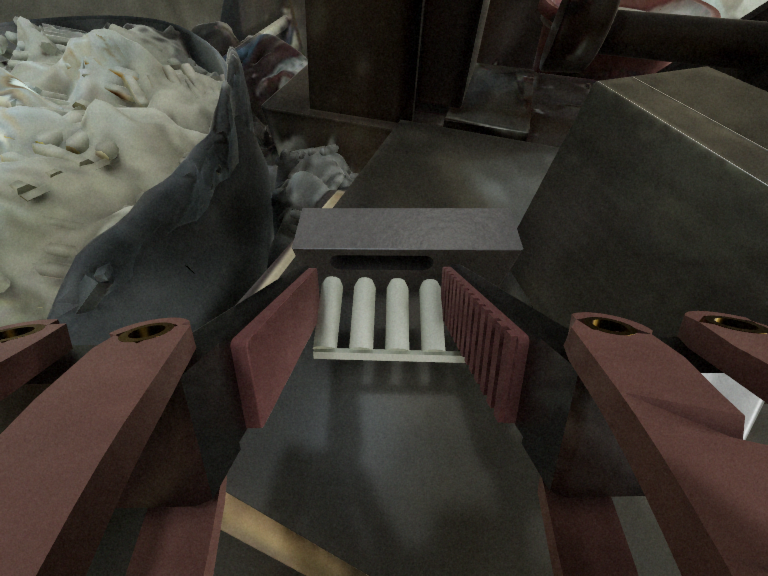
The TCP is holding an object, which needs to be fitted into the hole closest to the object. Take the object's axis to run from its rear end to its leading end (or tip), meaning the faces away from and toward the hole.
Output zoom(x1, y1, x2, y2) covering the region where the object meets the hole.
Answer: zoom(240, 170, 490, 420)
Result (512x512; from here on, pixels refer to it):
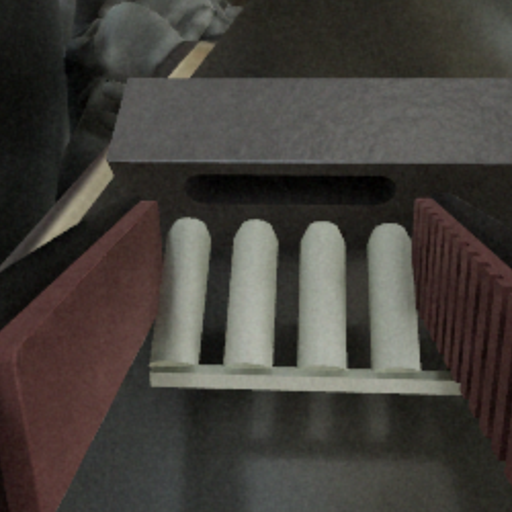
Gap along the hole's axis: 2.00 cm
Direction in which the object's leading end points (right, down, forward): [0.03, -0.90, 0.43]
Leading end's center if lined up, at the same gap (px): (286, 263)

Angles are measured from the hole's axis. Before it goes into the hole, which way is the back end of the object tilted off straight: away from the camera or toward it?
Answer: The back end is tilted 6° away from the camera.

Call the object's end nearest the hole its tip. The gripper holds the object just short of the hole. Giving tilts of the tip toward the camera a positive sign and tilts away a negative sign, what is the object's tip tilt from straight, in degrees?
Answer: +6°
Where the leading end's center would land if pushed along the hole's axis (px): (292, 150)
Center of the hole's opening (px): (289, 190)
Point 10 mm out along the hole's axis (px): (288, 225)
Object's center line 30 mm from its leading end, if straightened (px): (284, 376)

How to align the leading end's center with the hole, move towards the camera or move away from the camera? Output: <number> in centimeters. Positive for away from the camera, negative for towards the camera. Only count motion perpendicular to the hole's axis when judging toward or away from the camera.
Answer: 1.42
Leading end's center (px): (289, 227)
